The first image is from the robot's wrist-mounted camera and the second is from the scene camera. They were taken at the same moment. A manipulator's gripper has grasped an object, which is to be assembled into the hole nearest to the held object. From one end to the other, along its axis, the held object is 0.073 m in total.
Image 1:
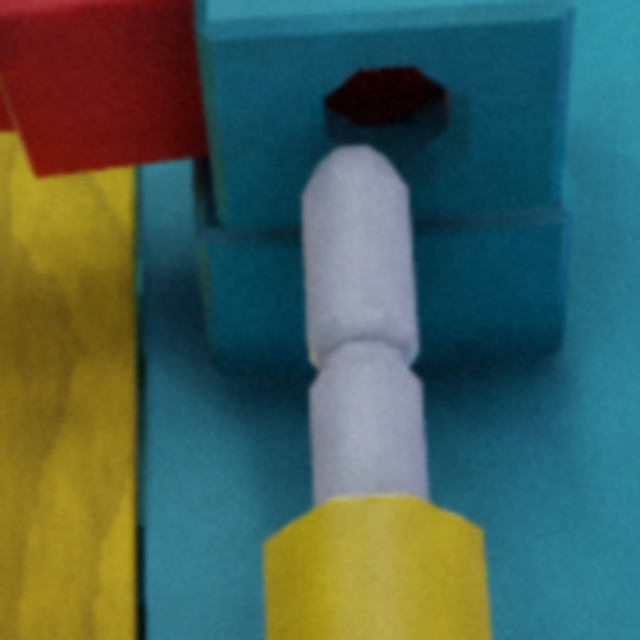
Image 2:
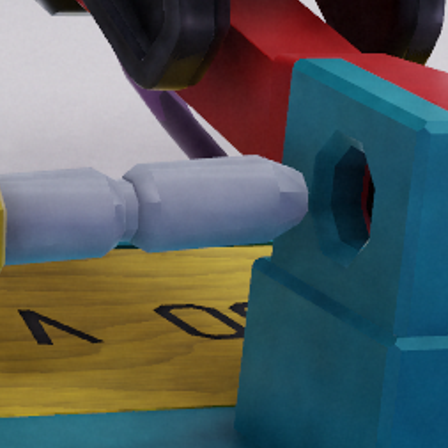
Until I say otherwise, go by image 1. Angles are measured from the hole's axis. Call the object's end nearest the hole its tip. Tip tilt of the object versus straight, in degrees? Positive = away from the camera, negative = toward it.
-3.4°
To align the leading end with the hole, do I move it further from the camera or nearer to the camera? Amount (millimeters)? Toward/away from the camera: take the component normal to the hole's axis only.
0.4 mm nearer
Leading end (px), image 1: [353, 165]
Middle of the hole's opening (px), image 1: [388, 126]
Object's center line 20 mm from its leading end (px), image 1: [365, 382]
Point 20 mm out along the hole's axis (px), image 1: [401, 329]
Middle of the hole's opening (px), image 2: [343, 198]
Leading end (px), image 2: [298, 195]
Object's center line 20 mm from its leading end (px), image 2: [110, 210]
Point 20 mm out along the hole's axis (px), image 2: [156, 201]
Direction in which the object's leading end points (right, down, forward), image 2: [0.85, -0.05, 0.53]
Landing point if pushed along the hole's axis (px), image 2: [329, 195]
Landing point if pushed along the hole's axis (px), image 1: [351, 131]
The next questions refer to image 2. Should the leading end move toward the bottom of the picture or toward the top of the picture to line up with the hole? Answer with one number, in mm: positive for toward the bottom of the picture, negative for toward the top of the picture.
+0.4
